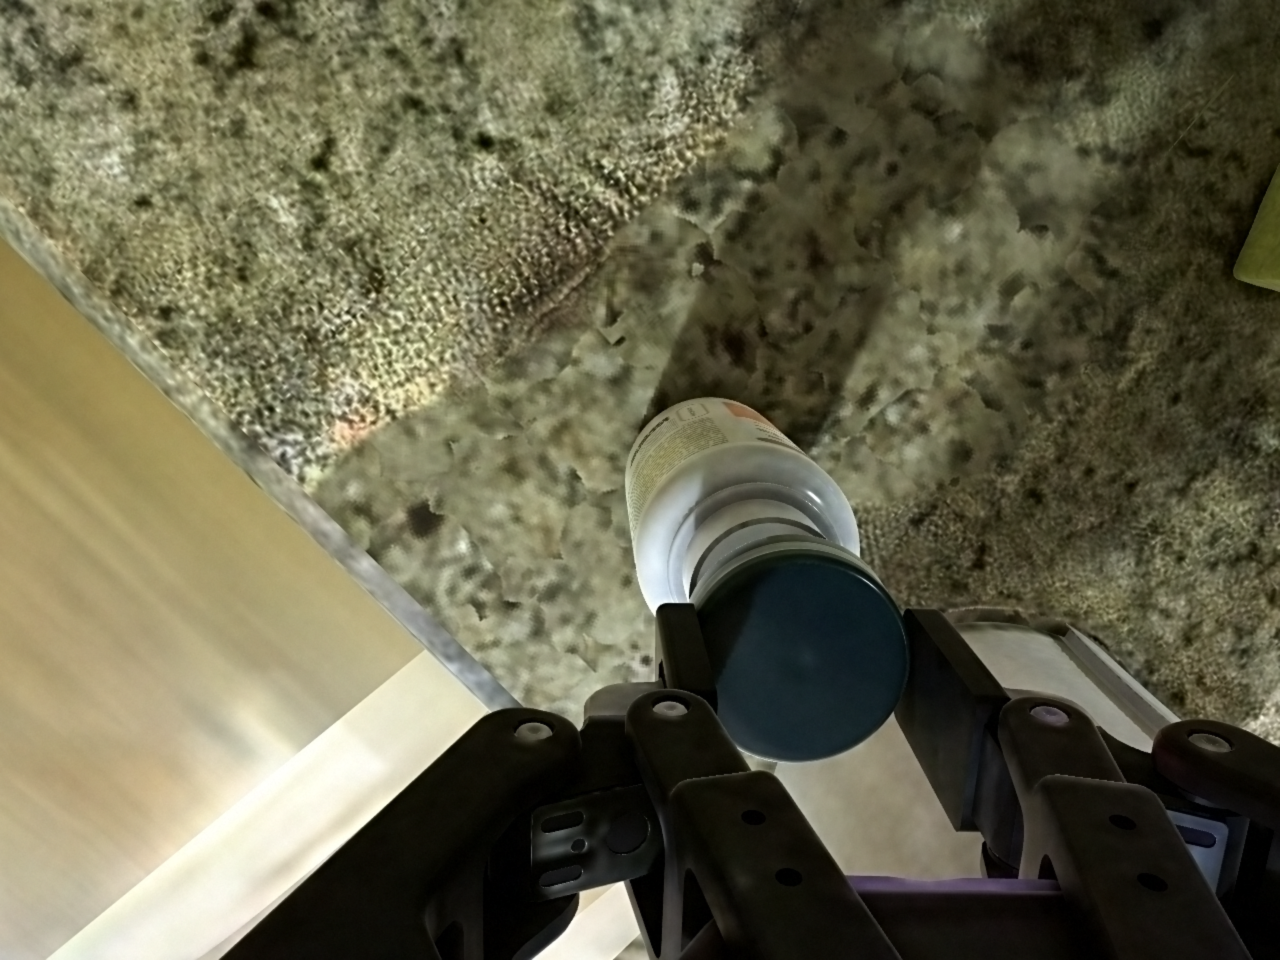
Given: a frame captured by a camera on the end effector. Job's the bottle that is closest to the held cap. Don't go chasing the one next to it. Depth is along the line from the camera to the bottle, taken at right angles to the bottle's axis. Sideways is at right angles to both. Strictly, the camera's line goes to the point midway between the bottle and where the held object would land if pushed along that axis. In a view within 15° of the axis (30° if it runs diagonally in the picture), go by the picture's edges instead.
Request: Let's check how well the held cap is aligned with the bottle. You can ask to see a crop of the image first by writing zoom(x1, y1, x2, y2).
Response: zoom(630, 460, 980, 810)
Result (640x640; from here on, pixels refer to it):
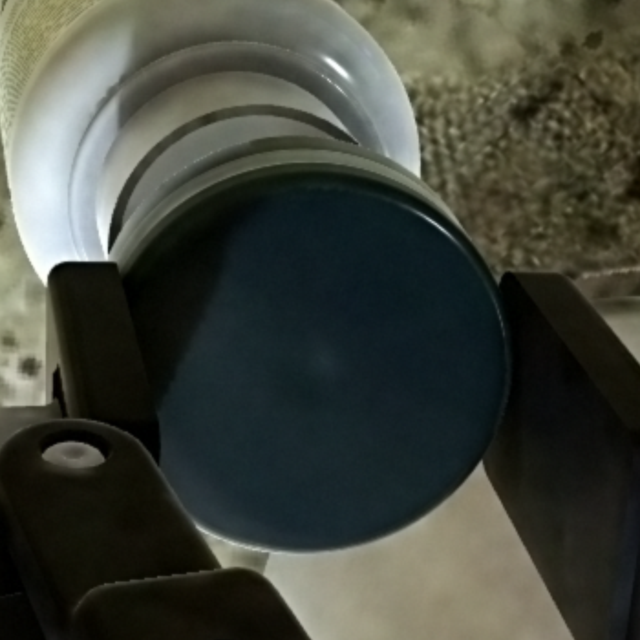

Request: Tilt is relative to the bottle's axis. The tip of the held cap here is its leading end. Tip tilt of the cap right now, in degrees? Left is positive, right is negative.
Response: -3°

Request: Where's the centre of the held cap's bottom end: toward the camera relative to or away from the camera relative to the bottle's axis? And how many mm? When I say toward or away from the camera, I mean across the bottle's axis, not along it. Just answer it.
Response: Away, 5.4 mm

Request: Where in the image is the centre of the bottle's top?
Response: (252, 244)

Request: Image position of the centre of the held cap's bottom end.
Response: (287, 319)

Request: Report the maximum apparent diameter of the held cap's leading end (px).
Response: 389 px

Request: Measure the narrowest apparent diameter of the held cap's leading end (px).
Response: 357 px

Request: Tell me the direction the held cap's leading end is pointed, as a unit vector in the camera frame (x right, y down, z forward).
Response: [0.01, -0.23, 0.97]

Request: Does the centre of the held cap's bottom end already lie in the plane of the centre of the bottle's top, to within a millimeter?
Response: No

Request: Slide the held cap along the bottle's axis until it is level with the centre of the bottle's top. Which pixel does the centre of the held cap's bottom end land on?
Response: (271, 287)
